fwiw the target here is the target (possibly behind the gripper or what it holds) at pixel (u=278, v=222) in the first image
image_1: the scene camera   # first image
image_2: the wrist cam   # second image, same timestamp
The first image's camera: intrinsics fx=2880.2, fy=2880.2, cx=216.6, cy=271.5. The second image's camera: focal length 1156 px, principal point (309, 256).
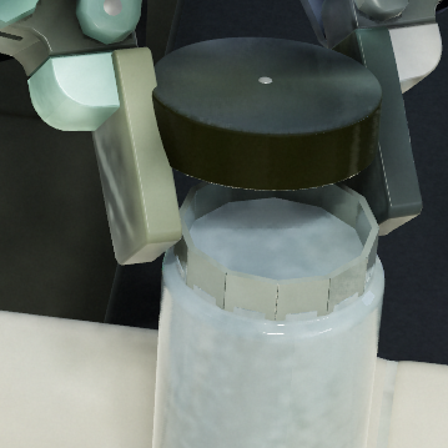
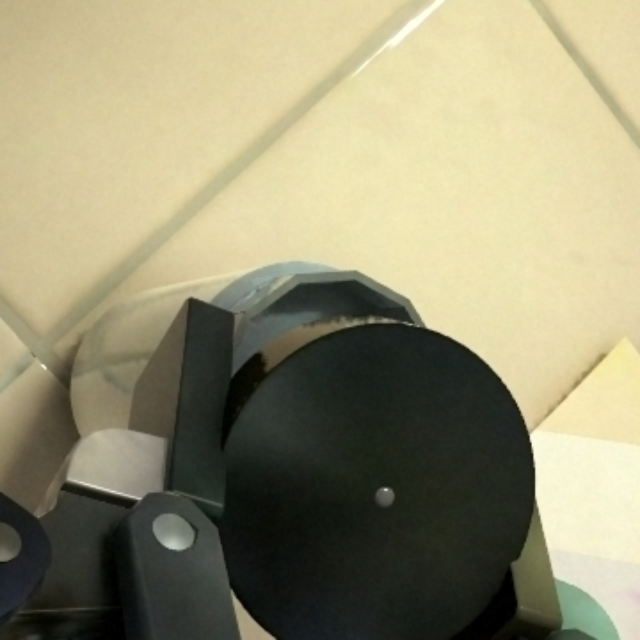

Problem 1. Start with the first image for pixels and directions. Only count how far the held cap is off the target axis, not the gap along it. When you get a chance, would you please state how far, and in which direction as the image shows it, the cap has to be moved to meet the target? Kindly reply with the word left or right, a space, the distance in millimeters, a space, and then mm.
right 4.4 mm
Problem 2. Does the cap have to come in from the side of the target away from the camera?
Yes
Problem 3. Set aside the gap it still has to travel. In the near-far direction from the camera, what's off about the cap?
It's too far from the camera.
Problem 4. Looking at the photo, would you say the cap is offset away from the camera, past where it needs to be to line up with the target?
Yes
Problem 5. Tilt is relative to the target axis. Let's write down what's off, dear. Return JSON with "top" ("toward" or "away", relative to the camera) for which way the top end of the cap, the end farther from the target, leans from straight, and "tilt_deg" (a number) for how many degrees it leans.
{"top": "away", "tilt_deg": 10}
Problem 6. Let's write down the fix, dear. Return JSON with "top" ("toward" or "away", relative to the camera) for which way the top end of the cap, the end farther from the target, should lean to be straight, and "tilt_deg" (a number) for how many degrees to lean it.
{"top": "toward", "tilt_deg": 10}
